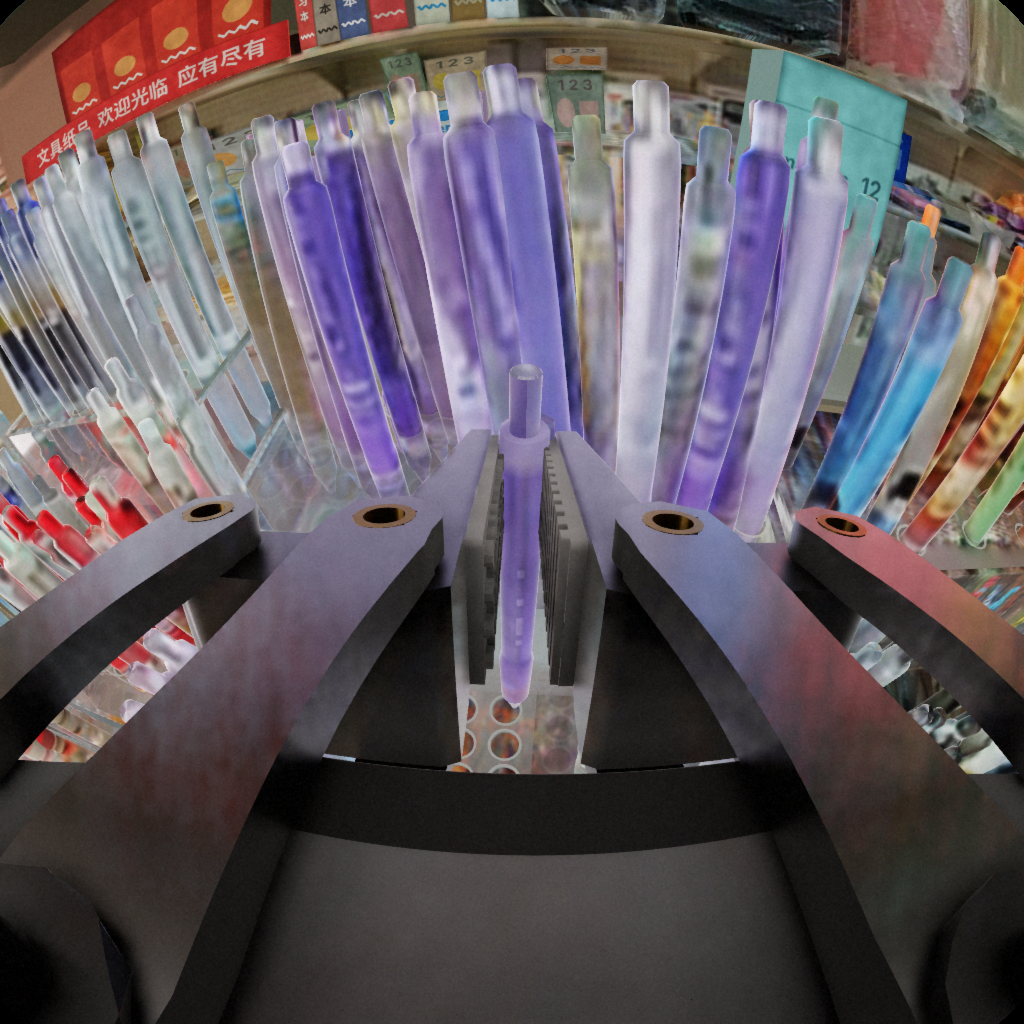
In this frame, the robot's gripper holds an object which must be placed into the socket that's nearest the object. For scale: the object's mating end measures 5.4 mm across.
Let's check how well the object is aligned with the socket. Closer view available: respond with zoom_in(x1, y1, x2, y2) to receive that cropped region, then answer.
zoom_in(470, 660, 570, 760)
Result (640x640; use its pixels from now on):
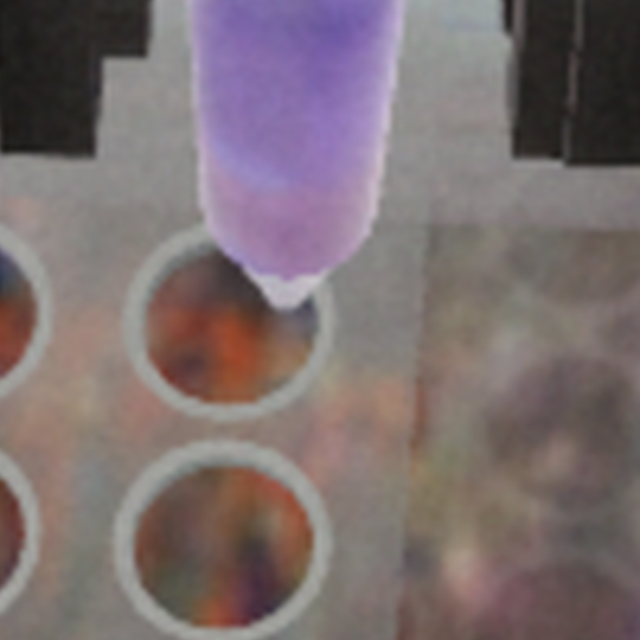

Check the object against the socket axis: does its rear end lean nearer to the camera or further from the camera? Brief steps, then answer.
If it were straight, the object would be seen about 16° from end-on
It's seen about 23° from end-on
Its rear end leans 23 - 16 = 7° further from the camera, so its leading end points nearer to the camera
Answer: Further

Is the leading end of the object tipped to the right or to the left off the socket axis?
Left

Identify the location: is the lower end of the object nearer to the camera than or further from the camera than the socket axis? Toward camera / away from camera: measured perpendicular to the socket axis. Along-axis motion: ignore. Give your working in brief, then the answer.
Leading end at (285, 301), socket at (229, 320)
Gap along the axis ≈ 4.4 mm
Pushed straight in, it lands at (288, 319)
Its miss has a component of 10.6 px nearer to the camera
Scale that way ≈ 14.55 px/mm
Offset = 10.6 / 14.55 = 0.7 mm
Answer: Nearer

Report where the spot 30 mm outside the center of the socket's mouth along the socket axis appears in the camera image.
(196, 181)

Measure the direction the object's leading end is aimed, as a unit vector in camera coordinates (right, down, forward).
[-0.01, 0.71, 0.70]

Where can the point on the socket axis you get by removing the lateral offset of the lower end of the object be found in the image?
(224, 302)

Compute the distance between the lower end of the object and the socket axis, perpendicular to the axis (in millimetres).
3.8
